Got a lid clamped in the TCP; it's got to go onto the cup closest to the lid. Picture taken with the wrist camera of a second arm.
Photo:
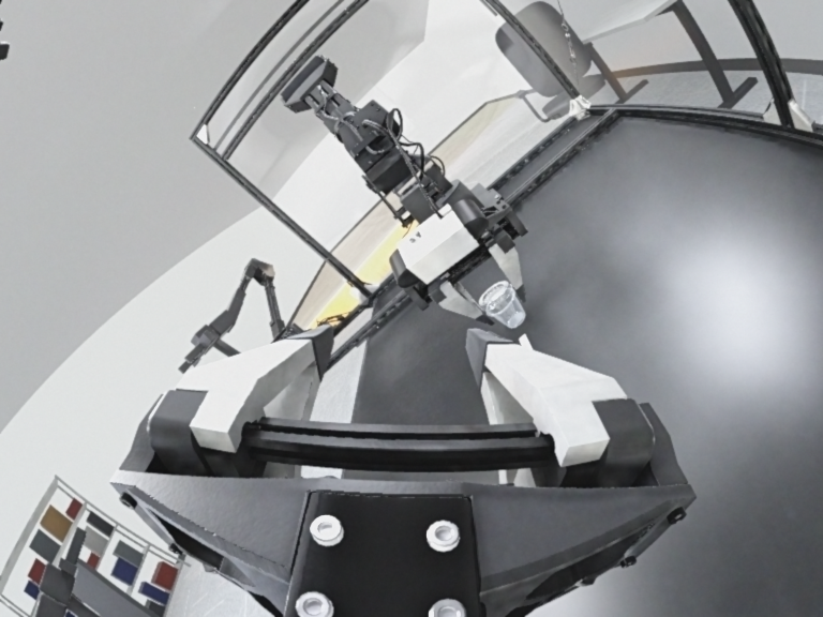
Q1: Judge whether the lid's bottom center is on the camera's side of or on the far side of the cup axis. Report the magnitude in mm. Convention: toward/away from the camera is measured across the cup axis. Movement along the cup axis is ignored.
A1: Hard to tell from this view: probably between 1.0 mm to the camera's side and 11.0 mm to the far side. I'd look again from closer, or from another side.
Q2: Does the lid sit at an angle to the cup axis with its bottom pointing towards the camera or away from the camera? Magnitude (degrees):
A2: towards, 7°
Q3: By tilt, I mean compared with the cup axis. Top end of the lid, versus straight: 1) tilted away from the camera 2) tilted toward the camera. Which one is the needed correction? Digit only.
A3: 2
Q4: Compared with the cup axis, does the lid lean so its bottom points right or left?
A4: left
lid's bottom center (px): [496, 297]
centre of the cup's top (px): [499, 301]
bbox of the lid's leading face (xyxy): [480, 284, 512, 310]
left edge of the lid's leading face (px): [481, 309]
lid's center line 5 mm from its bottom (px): [494, 294]
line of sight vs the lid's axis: 69°
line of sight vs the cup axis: 60°
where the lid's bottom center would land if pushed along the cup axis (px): [498, 299]
